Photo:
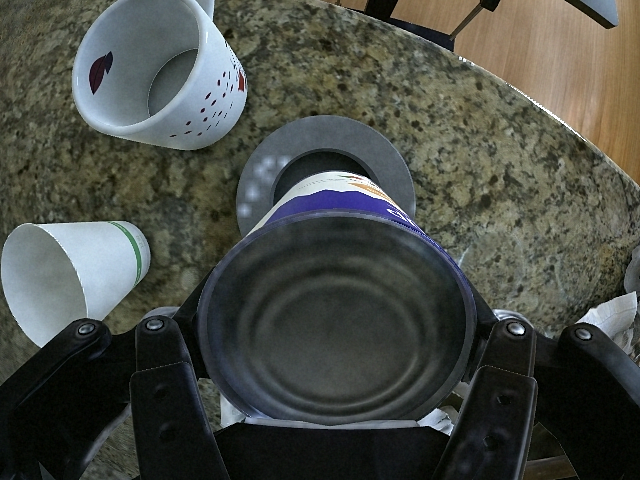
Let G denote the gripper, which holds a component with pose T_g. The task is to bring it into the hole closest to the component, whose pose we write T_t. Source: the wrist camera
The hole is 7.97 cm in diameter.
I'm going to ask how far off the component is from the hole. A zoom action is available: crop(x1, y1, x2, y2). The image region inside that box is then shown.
crop(170, 30, 540, 400)
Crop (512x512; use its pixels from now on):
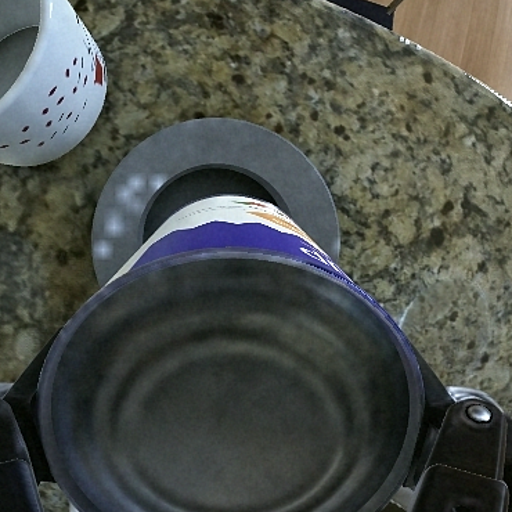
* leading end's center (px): (229, 284)
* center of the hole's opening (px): (217, 244)
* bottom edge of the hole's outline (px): (216, 322)
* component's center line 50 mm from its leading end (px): (229, 328)
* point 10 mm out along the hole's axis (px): (218, 246)
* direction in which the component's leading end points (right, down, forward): [0.04, -0.29, 0.96]
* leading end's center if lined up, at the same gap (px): (220, 252)
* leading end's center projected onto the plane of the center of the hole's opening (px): (224, 271)
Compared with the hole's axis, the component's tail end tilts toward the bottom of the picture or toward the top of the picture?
down
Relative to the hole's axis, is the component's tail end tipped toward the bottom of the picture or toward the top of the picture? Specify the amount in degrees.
down, 6°
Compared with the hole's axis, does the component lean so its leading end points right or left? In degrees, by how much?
right, 4°
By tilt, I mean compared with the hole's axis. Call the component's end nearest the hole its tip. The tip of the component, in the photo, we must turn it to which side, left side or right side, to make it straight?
left
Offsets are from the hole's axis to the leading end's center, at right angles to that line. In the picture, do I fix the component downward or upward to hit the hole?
Fix it upward in the picture.
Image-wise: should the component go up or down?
Up
